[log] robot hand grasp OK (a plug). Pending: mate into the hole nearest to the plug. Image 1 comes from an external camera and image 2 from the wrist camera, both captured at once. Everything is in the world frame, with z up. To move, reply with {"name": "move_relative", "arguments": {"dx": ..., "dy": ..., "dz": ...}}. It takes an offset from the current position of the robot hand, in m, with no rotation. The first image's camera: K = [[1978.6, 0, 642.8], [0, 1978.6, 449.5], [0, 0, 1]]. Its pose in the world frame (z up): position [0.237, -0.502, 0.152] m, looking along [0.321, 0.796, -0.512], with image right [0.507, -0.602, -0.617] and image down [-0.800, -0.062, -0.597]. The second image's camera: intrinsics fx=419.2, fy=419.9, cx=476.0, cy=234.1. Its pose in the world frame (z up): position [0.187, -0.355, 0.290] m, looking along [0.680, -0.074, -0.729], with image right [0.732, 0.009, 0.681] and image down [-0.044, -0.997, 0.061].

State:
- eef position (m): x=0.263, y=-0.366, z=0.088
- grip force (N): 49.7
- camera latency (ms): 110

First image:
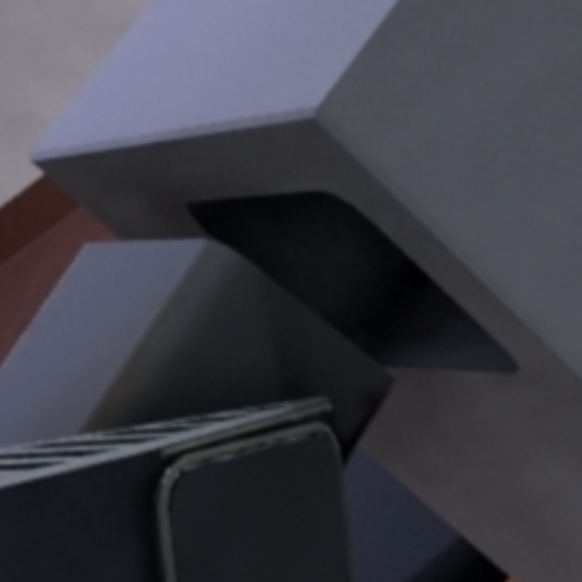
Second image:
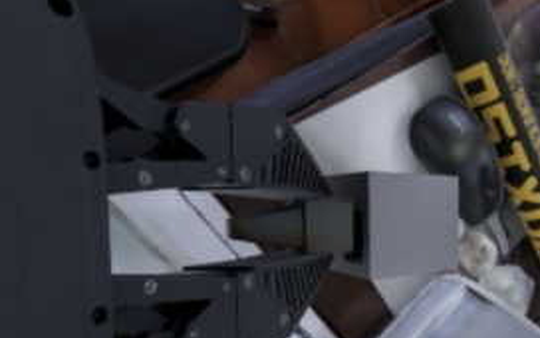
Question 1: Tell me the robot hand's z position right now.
0.088
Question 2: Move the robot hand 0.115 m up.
{"name": "move_relative", "arguments": {"dx": 0.000, "dy": 0.000, "dz": 0.115}}
